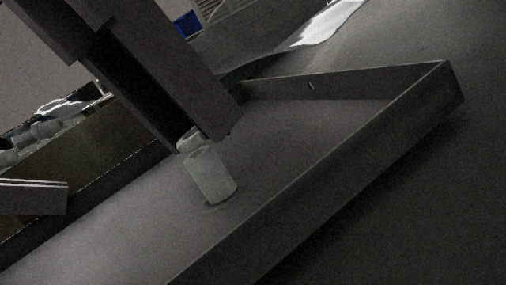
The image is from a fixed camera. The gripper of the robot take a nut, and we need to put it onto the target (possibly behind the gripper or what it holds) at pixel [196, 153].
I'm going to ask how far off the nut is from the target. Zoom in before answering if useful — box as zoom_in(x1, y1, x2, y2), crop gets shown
zoom_in(150, 100, 250, 200)
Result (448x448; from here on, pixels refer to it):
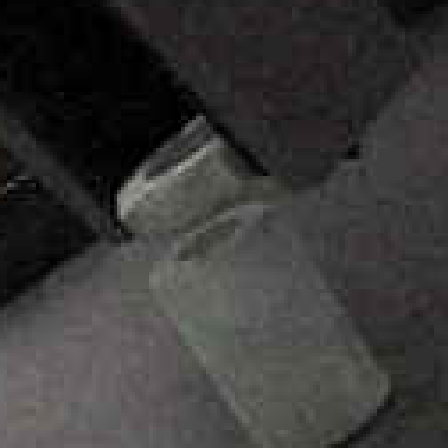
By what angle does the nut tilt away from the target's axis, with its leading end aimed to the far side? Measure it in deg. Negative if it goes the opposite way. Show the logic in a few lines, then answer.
If it were straight, the nut would be seen about 77° from end-on
It's seen about 80° from end-on
Its top leans 80 - 77 = 3° to the far side, so its leading end points to the near side
=> -3
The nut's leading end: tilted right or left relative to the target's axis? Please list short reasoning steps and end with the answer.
Leading end at [234, 168]
10 mm back along its center line: [150, 65]
If it were straight, that would be at [164, 56]
The difference has a component of 16.3 px left
At about 13.62 px/mm, that's 16.3 / 13.62 = 1.2 mm
Its top leans asin(1.2 / 10) = 7° that way, so its leading end points right
=> Right
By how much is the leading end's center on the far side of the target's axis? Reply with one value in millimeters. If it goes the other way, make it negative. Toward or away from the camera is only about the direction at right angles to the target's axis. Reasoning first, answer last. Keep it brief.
Leading end at [234, 168], target at [209, 238]
Gap along the axis ≈ 3.1 mm
Pushed straight on, it lands at [256, 202]
Its miss has a component of 5.9 px to the far side
Scale that way ≈ 3.36 px/mm
Offset = 5.9 / 3.36 = 1.8 mm
=> +1.8
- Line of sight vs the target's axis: 75°
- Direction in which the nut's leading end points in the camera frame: [0.60, 0.76, 0.26]
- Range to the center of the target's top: 14.6 cm
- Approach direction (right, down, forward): [0.48, 0.82, 0.30]
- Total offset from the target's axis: 4.8 mm
